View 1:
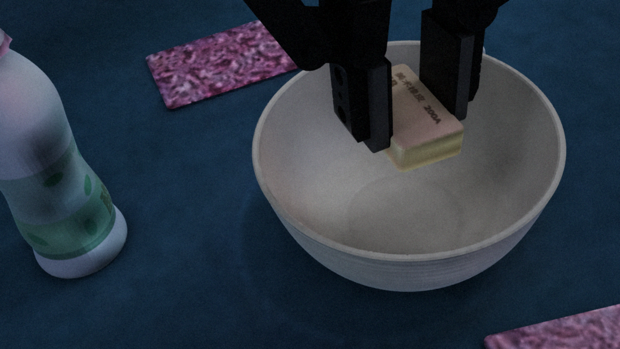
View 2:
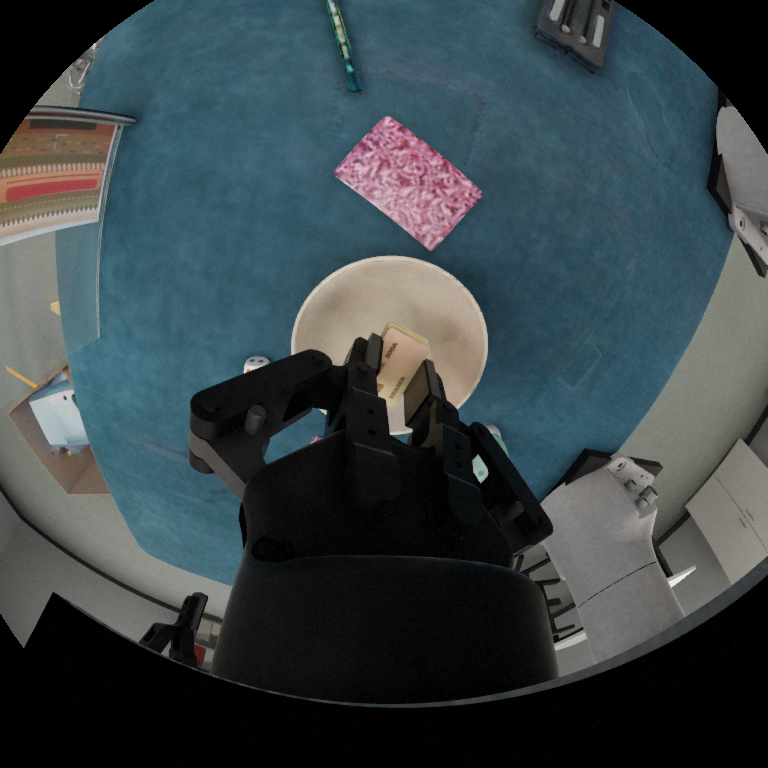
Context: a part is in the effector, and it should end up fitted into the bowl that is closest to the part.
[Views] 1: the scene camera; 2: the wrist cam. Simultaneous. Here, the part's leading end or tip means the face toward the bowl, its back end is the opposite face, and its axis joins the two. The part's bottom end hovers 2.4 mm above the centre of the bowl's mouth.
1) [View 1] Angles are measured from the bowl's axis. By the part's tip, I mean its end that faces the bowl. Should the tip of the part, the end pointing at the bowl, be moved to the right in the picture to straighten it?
Yes
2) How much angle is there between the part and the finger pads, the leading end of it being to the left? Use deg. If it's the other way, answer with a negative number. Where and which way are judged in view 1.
1
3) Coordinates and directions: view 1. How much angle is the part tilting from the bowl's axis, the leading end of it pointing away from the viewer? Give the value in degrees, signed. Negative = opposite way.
-1
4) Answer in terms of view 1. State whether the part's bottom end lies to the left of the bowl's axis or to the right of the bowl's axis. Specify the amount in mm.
1 mm left
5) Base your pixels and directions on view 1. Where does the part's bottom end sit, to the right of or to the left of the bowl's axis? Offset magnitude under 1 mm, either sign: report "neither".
neither
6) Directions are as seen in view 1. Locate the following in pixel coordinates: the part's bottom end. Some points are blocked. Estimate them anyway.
(402, 128)
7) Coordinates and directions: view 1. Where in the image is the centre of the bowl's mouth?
(403, 132)
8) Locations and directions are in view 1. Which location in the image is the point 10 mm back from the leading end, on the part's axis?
(403, 108)
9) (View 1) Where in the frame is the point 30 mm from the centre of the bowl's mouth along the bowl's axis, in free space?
(403, 70)
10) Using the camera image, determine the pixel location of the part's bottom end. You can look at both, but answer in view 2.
(391, 360)
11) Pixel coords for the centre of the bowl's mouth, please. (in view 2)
(390, 358)
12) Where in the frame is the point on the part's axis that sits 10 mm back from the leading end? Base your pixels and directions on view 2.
(392, 368)
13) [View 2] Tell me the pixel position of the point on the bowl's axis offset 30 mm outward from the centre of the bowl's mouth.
(393, 385)
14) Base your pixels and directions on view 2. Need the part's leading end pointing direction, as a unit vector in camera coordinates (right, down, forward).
[0.01, -0.49, 0.87]
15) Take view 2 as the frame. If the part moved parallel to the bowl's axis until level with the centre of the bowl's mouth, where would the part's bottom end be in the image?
(391, 358)
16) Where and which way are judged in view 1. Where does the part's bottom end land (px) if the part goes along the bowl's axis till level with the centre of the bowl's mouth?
(402, 133)
